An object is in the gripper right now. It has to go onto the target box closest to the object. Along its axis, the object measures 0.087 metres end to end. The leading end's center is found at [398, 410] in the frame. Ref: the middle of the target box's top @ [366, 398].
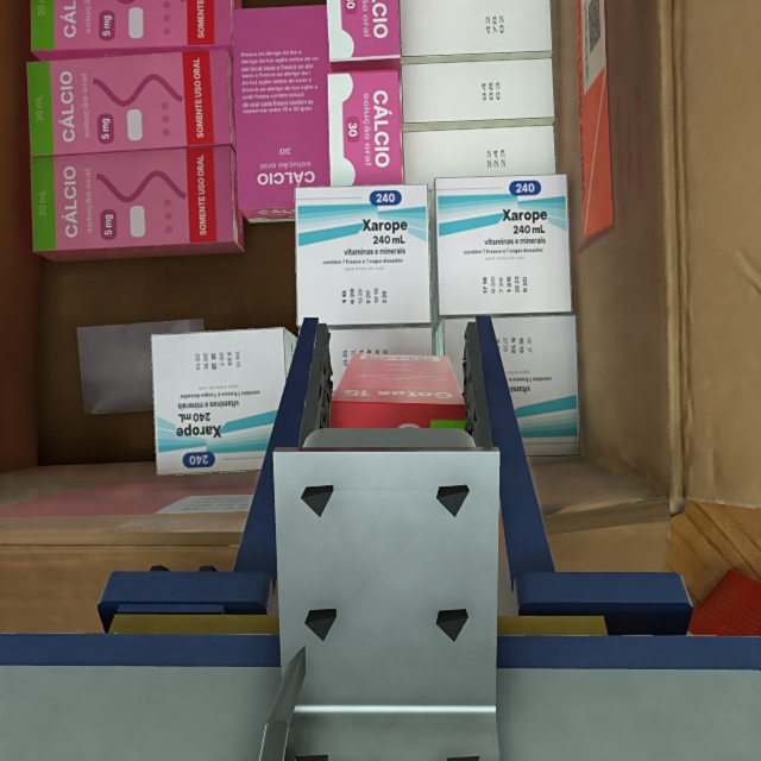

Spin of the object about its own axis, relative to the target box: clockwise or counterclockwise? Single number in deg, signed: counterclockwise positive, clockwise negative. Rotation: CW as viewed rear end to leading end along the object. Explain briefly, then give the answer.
Across its leading end, its midline runs from [351, 409] to [446, 411]
Matched to the target box, that would run from [351, 411] to [446, 409]
So it's rolled about 3° clockwise
Final answer: -3

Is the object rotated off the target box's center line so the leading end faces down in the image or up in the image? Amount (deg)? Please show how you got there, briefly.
Leading end at [398, 410]
20 mm back along its center line: [398, 422]
If it were straight, that would be at [399, 409]
The difference has a component of 12.9 px down in the image
At about 3.09 px/mm, that's 12.9 / 3.09 = 4.2 mm
Its rear end leans asin(4.2 / 20) = 12° that way, so its leading end points up in the image
Final answer: Up, 12°

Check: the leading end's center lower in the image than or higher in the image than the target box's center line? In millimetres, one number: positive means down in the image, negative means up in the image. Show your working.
Leading end at [398, 410], target box at [366, 398]
Gap along the axis ≈ 89.0 mm
Pushed straight on, it lands at [398, 411]
Its miss has a component of 13.2 px down in the image
Scale that way ≈ 2.21 px/mm
Offset = 13.2 / 2.21 = 6.0 mm
Final answer: 6.0

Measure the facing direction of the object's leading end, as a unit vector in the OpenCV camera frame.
[0.03, -0.17, 0.99]

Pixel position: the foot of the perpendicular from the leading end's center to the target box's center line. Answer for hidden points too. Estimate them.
[358, 393]

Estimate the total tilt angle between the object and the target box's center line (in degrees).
12°
